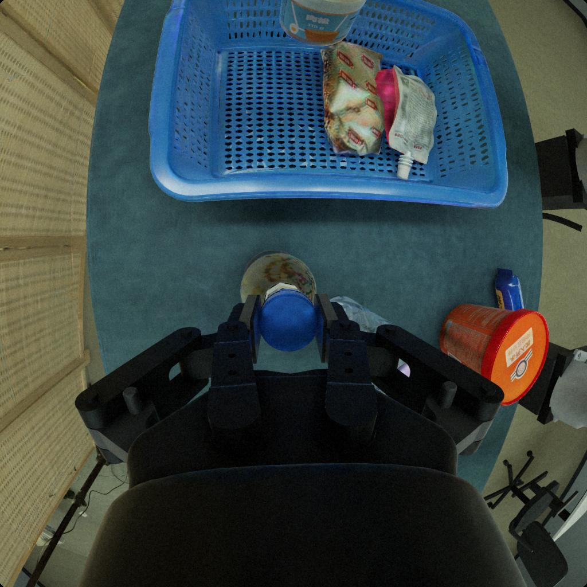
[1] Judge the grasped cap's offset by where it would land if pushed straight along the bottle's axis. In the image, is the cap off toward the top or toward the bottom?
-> Bottom
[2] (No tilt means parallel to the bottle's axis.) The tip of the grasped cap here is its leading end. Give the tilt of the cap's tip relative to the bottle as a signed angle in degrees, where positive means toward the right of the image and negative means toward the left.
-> +5°
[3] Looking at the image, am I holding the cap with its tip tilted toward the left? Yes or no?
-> No
